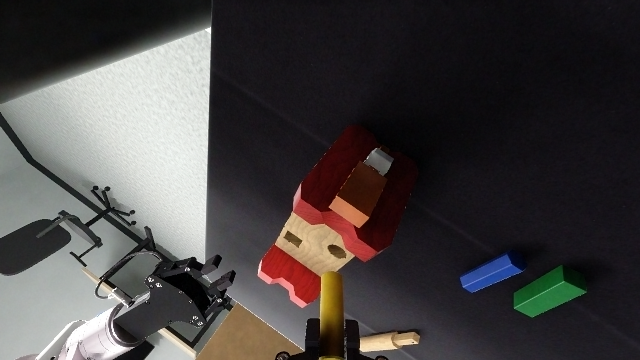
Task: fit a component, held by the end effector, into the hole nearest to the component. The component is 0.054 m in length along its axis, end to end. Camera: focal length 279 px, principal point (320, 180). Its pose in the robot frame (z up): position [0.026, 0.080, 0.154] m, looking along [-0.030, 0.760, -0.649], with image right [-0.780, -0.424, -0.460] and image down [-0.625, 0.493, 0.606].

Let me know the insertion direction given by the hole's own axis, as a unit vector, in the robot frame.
[0.00, 0.00, -1.00]
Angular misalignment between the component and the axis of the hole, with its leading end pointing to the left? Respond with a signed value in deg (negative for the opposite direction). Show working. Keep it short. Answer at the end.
Leading end at (332, 276)
50 mm back along its center line: (331, 354)
If it were straight, that would be at (296, 344)
The difference has a component of 35.5 px to the right
At about 1.72 px/mm, that's 35.5 / 1.72 = 20.6 mm
Its tail end leans asin(20.6 / 50) = 24° that way, so its leading end points to the left
Answer: +24
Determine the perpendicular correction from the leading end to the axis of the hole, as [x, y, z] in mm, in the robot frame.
[4.8, 2.8, 0.0]
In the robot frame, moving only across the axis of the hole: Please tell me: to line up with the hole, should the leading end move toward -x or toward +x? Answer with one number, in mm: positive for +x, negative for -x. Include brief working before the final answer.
Move to the right ≈ -5.4 mm, along [-0.96, -0.28, 0.00]
Move away from the viewer ≈ 1.3 mm, along [-0.28, 0.96, 0.00]
x: -5.4 × -0.96 + 1.3 × -0.28 = 4.8 mm
Answer: +4.8
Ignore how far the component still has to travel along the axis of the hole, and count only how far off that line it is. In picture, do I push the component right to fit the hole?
No
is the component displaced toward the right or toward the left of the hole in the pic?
toward the right
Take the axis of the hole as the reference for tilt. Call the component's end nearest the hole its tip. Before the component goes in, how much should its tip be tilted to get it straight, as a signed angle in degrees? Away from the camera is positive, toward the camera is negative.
-7°
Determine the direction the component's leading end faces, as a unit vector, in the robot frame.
[0.37, 0.22, -0.90]
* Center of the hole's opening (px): (336, 251)
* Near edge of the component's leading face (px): (334, 270)
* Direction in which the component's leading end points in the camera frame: [0.04, -0.67, 0.74]
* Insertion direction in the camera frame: [0.46, -0.61, 0.65]
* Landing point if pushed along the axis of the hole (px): (343, 254)
